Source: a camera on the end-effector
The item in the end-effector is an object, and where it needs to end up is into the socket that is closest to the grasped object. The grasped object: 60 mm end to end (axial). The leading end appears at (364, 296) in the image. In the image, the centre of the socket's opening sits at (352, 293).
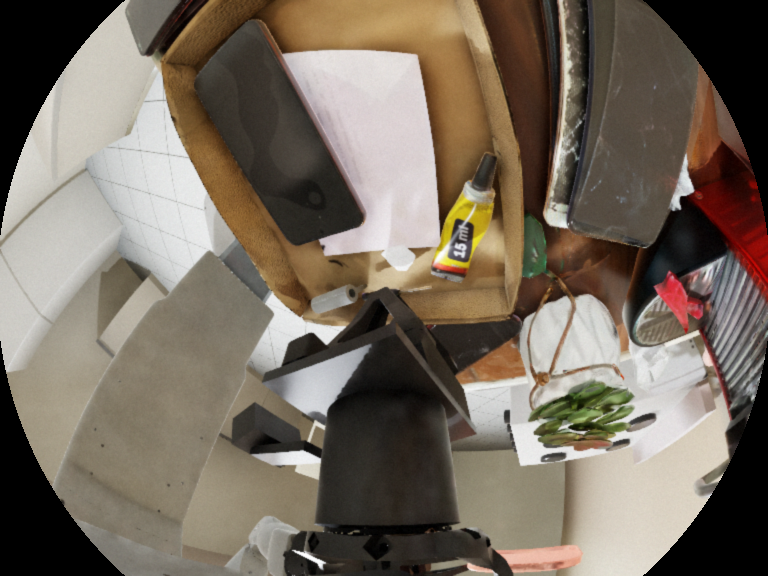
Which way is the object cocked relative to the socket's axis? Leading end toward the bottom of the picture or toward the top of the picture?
up
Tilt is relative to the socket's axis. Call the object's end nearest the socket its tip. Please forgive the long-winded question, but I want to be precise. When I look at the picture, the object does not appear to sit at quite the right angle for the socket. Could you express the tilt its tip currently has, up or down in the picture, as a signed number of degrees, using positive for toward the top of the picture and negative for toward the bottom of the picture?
+8°
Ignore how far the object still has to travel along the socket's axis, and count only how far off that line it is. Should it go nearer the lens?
Yes
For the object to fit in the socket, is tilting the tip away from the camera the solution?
No
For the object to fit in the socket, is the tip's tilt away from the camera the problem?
Yes
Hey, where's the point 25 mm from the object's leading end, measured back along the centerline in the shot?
(389, 293)
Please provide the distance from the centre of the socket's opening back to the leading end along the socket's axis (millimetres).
4.8
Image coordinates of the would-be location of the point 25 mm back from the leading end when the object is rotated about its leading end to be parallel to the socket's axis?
(389, 288)
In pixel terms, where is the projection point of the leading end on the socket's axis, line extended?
(356, 291)
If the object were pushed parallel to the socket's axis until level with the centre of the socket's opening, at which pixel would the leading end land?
(359, 298)
